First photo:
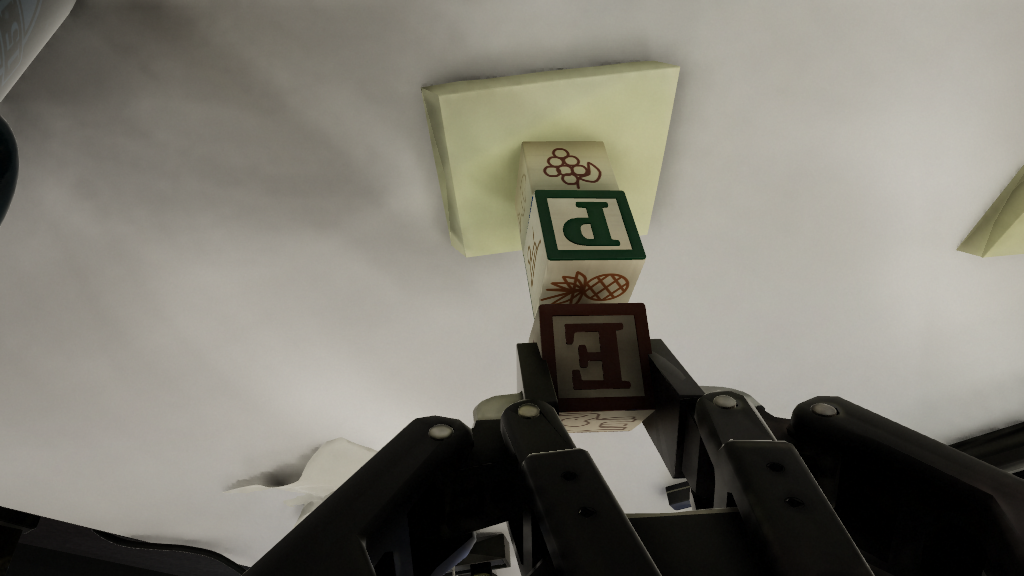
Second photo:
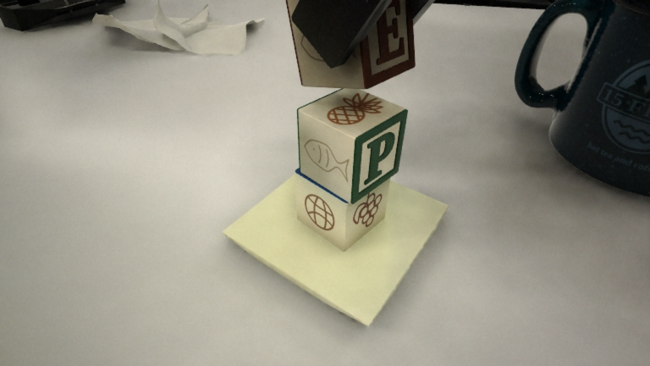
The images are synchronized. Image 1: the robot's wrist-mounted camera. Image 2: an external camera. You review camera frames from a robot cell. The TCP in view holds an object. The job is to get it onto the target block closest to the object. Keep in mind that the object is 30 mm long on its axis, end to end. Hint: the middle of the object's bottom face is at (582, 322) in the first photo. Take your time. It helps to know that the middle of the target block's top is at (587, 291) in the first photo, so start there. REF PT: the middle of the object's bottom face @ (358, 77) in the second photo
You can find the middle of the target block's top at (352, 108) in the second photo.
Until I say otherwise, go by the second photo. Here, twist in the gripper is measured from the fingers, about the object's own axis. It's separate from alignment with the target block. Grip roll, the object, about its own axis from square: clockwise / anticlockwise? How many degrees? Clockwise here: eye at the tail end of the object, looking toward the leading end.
Clockwise, 2 deg
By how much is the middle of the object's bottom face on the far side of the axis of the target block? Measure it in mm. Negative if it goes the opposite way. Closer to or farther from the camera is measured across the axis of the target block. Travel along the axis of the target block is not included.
+3.4
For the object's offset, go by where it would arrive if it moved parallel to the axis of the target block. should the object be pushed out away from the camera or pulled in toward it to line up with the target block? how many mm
pulled in toward the camera, 3.4 mm
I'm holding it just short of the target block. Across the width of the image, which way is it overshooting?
To the right.
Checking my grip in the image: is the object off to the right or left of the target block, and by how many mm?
Right, 1.4 mm
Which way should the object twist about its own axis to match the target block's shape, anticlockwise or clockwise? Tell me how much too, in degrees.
Clockwise, 3 deg
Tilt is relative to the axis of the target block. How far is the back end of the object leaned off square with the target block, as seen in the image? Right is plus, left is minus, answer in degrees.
-11°
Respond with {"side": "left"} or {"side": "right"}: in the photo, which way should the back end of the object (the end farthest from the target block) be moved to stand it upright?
{"side": "right"}
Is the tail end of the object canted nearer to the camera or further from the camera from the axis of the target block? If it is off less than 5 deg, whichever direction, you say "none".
Further
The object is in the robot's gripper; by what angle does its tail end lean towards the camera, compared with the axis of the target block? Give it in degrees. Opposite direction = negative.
-11
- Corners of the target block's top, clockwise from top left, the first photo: (547, 258), (648, 257), (622, 319), (533, 321)
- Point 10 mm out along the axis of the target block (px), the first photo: (594, 317)
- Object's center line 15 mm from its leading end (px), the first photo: (587, 371)
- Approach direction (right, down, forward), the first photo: [-0.11, -0.77, 0.63]
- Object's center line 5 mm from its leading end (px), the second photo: (356, 62)
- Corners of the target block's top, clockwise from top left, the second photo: (295, 108), (349, 84), (409, 108), (356, 139)
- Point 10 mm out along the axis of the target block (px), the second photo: (354, 83)
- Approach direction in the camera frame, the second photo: [-0.01, 0.78, 0.63]
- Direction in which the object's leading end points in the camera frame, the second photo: [0.16, 0.88, 0.44]
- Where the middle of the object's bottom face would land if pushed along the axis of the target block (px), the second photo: (356, 104)
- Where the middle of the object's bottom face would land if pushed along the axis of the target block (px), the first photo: (576, 293)
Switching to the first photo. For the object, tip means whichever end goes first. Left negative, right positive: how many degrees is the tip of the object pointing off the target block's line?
7°
